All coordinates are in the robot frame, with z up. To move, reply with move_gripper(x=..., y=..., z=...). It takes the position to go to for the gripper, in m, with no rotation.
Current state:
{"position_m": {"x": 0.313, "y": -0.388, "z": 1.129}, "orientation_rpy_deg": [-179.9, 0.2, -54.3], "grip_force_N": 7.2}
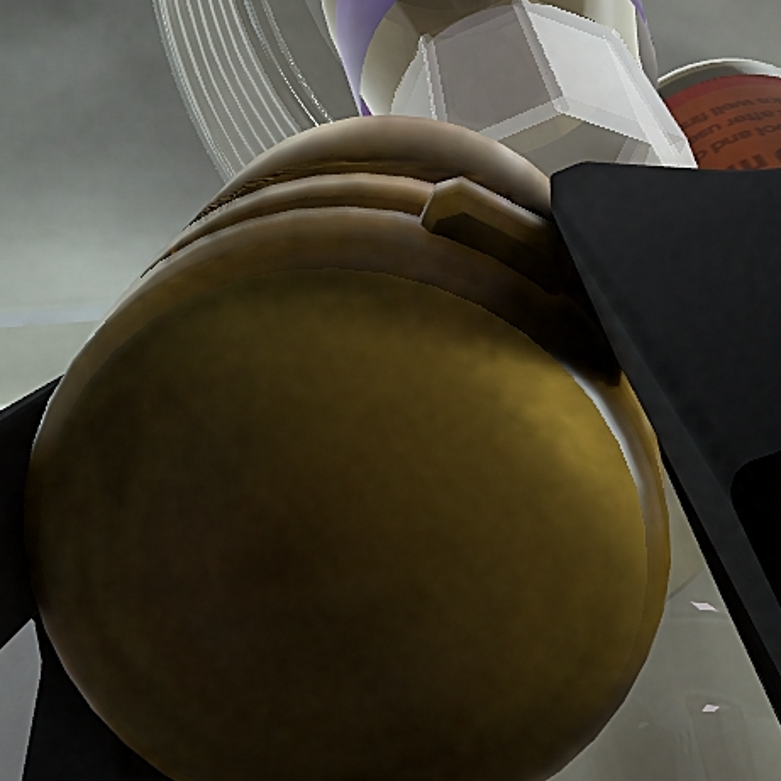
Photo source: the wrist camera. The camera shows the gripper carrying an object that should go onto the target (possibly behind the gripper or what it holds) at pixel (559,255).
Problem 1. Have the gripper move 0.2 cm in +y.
move_gripper(x=0.313, y=-0.386, z=1.129)
